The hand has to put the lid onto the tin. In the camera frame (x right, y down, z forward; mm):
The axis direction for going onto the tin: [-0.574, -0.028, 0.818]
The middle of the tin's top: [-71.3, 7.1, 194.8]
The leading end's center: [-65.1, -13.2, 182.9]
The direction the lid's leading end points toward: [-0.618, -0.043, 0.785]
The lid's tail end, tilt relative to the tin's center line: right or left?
Right
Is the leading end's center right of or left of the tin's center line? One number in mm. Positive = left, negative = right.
+1
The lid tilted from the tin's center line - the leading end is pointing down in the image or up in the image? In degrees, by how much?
1 degree up
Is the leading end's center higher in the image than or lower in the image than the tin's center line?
Higher
